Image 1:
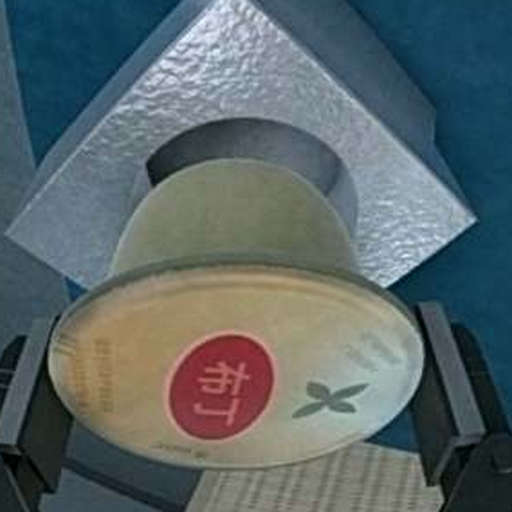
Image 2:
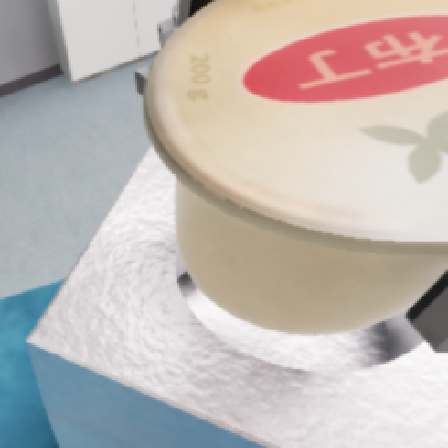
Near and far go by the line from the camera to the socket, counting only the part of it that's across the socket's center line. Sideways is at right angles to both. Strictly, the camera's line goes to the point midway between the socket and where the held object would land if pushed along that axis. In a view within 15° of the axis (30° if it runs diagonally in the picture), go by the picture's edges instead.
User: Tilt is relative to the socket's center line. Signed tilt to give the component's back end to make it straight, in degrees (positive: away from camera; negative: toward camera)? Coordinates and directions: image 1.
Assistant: -2°
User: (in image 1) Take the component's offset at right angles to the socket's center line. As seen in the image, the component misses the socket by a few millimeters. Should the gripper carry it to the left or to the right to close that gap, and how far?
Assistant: To the right, 2.7 mm
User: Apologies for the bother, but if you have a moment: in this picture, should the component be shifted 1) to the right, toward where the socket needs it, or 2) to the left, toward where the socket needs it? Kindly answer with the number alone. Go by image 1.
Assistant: 1
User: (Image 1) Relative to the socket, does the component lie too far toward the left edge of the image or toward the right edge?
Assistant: It lies too far toward the left edge.
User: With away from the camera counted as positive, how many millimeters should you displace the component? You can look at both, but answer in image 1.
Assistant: -2.7 mm
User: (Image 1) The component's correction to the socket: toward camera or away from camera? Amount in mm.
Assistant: Toward camera, 2.7 mm.
